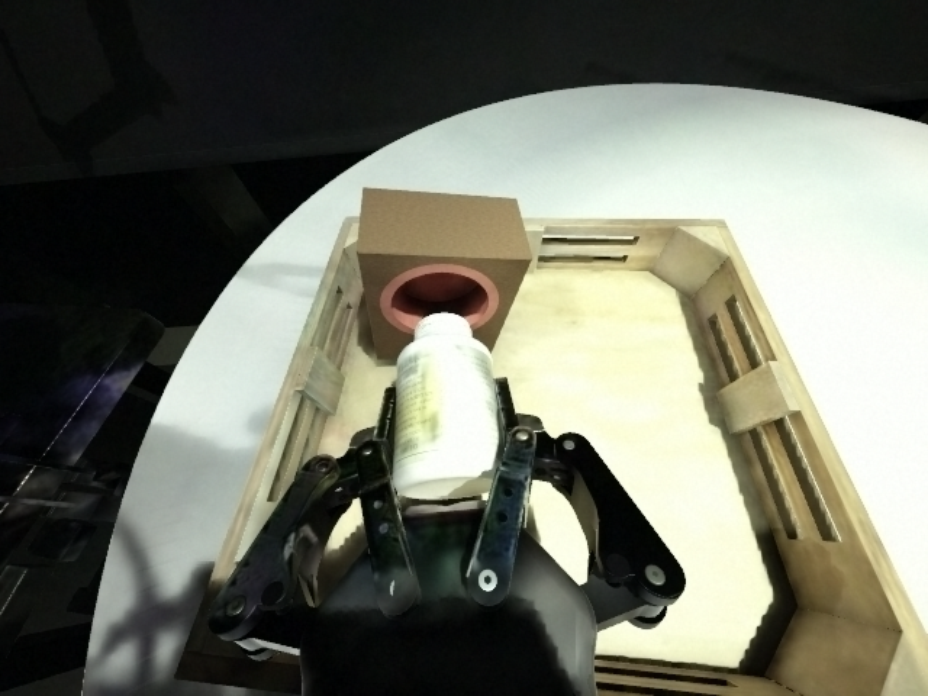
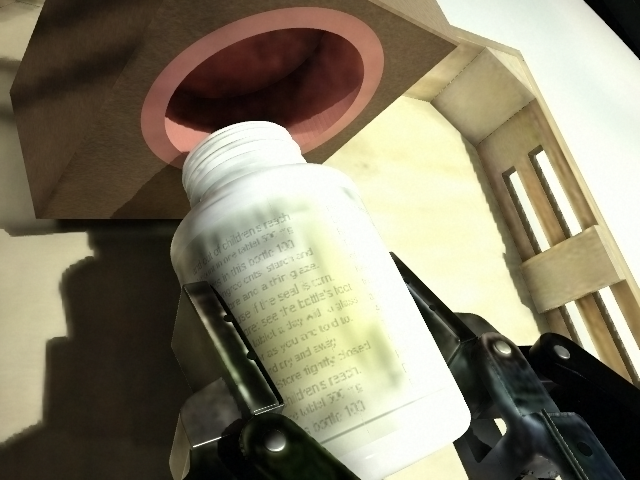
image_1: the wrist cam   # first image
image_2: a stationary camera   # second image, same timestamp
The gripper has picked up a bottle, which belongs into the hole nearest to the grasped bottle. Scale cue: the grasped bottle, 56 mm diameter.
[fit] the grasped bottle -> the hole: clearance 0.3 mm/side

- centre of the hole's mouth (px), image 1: x=440, y=306
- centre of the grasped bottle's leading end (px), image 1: x=443, y=330
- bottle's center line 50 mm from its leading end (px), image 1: x=447, y=401
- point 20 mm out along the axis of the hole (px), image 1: x=442, y=335
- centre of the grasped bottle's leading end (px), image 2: x=239, y=158
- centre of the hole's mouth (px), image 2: x=268, y=107
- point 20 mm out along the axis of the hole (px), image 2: x=293, y=168
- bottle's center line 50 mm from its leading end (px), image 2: x=300, y=305
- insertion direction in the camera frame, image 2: [-0.35, -0.89, 0.30]
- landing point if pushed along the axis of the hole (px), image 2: x=236, y=152
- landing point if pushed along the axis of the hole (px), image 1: x=442, y=327

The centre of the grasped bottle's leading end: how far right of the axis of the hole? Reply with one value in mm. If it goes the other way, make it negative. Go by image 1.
0.5

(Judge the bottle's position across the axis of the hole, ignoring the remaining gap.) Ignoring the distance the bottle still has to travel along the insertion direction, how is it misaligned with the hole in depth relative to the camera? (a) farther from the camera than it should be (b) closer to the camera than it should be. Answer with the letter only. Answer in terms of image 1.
a

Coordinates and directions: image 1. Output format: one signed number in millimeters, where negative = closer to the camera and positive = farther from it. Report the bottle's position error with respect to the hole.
21.6

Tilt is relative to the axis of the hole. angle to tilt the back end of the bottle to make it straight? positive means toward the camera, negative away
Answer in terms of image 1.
-5°

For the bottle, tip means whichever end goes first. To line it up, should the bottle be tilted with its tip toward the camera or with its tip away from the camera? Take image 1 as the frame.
Tilt it 5° with its tip toward the camera.

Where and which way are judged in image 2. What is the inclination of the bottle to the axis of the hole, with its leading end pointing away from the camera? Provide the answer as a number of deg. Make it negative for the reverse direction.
4

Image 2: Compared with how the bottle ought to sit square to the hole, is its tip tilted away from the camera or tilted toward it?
Away from the camera
